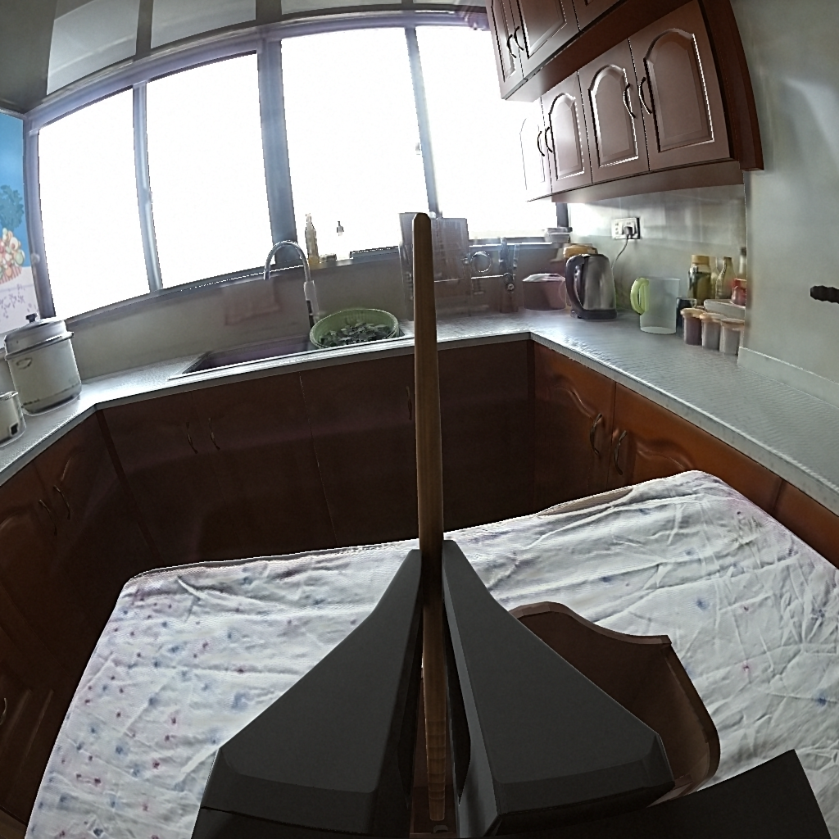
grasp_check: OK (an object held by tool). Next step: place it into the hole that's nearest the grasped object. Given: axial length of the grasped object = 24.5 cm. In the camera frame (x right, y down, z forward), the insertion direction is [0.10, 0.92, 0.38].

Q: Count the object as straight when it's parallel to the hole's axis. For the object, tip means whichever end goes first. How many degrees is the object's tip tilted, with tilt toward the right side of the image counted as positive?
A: -4°
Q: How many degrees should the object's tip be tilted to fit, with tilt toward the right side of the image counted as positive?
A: 4°
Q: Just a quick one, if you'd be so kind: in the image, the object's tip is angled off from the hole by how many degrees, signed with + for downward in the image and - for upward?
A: +8°
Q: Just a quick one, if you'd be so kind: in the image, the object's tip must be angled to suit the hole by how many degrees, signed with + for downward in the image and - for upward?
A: -8°
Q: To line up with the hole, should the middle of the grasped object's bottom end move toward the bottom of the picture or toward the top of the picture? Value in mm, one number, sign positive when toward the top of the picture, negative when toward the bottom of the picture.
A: -2
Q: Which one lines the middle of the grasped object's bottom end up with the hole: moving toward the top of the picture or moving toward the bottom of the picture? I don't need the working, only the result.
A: down
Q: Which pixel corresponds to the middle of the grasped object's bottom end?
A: (437, 815)
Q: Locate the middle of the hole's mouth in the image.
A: (440, 831)
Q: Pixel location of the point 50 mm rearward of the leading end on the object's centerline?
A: (436, 773)
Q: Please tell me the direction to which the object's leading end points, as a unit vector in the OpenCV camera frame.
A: [0.03, 0.97, 0.25]
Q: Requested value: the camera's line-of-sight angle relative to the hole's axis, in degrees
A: 13°
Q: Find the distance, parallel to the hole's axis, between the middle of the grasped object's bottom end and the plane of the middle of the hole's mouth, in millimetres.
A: Unclear when looking along the axis: roughly 20 to 49 mm. A side view would help.
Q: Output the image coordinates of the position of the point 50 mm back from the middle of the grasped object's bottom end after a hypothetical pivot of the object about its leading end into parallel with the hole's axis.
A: (428, 787)
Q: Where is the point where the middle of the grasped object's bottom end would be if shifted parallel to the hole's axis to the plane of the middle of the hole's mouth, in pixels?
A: (441, 828)
